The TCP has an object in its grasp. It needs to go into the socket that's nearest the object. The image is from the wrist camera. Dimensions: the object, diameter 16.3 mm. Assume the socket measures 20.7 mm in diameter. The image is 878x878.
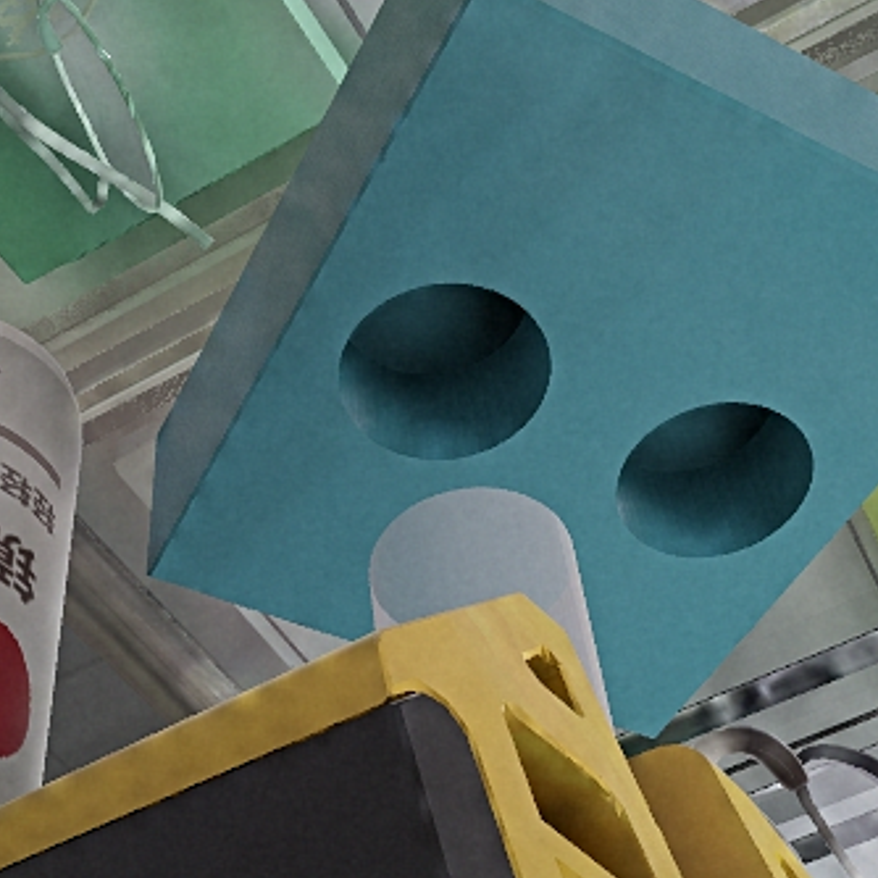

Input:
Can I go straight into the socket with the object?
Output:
No. Move the object 4.4 mm farther from the camera. Then guide it straight in.
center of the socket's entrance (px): x=444, y=375
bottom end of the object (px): x=471, y=567
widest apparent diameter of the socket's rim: 214 px
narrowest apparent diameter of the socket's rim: 175 px
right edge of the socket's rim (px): x=551, y=358
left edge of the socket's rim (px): x=339, y=392
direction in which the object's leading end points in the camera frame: [-0.09, -0.65, 0.75]
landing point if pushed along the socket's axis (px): x=436, y=338
